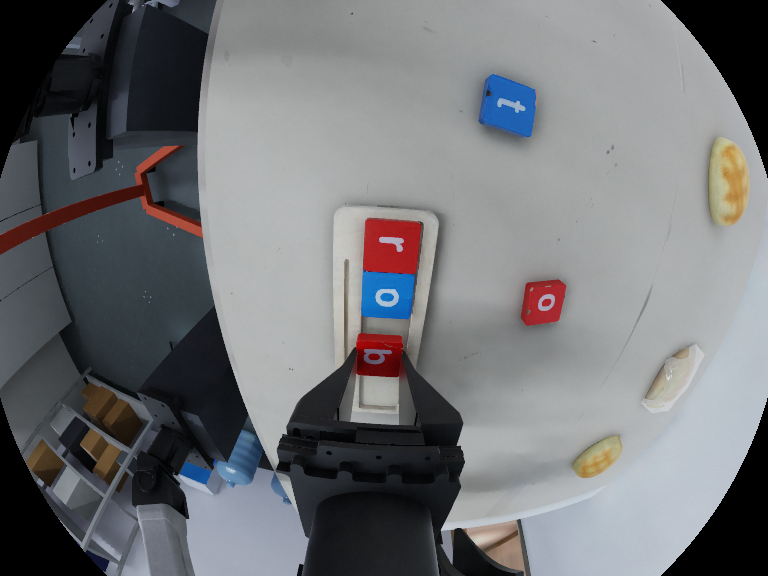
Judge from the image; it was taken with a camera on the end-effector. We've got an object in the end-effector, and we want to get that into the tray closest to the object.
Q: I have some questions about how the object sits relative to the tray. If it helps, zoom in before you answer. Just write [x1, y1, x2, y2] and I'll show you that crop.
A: [250, 200, 510, 460]
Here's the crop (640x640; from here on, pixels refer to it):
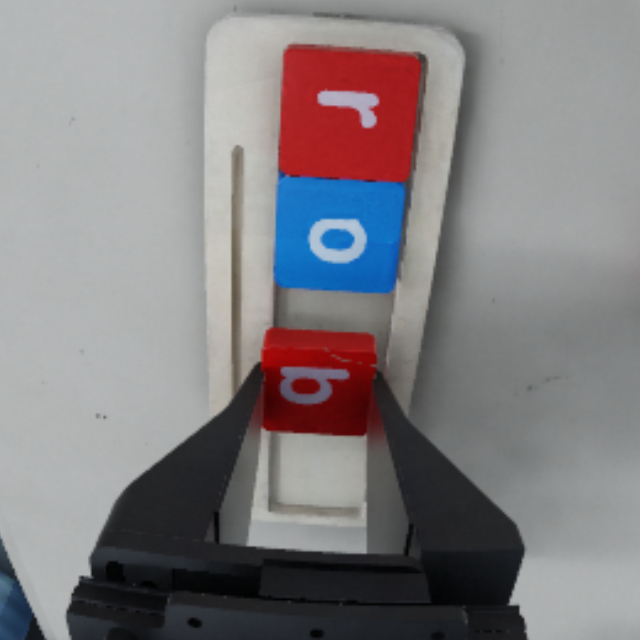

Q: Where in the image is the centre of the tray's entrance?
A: [324, 412]

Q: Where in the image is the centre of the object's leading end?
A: [317, 374]

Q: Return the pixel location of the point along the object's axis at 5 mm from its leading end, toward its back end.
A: [317, 385]

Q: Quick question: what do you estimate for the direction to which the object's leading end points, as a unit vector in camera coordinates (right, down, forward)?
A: [0.01, -0.43, 0.91]

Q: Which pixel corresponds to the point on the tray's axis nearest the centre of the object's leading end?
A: [324, 417]

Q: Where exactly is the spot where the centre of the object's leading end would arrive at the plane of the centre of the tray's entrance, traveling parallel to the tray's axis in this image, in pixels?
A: [318, 369]

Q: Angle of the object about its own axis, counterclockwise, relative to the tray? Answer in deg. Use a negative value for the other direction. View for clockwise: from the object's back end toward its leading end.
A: 1

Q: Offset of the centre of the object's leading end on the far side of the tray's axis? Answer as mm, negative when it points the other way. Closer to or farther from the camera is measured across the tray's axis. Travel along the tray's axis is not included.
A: -17.0

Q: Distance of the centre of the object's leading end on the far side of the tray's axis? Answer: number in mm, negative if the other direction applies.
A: -17.0

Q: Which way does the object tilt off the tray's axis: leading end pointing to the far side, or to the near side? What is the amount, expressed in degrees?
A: Far side, 1 degree
